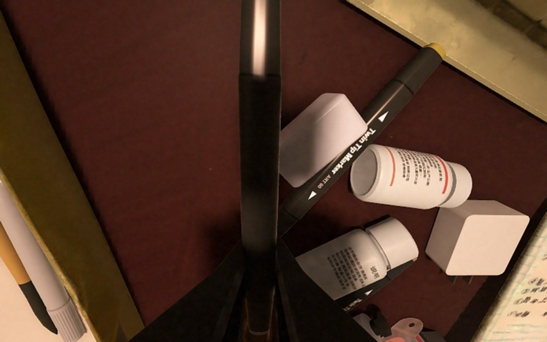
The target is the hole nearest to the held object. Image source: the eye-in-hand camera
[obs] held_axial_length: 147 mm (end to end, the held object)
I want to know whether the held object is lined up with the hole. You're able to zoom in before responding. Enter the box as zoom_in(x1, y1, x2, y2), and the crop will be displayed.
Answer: zoom_in(210, 242, 310, 342)
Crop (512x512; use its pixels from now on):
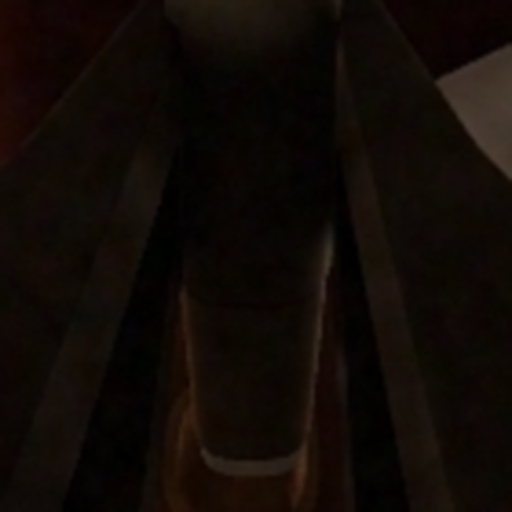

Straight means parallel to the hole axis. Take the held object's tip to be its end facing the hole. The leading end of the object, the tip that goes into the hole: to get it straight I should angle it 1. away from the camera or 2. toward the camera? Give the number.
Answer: 2

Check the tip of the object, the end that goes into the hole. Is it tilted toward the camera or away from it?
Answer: Away from it

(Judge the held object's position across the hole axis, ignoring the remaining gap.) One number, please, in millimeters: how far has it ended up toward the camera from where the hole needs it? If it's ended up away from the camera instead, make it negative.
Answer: +4.5 mm

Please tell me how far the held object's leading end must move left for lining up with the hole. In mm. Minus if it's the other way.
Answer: 0.8

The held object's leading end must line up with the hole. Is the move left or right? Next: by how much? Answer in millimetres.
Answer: left, 0.8 mm
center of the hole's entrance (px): (242, 452)
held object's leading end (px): (253, 425)
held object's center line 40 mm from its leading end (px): (255, 120)
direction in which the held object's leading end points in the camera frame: [-0.03, 0.93, 0.36]
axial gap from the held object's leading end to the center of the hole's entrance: 10.4 mm
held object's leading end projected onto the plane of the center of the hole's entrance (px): (243, 495)
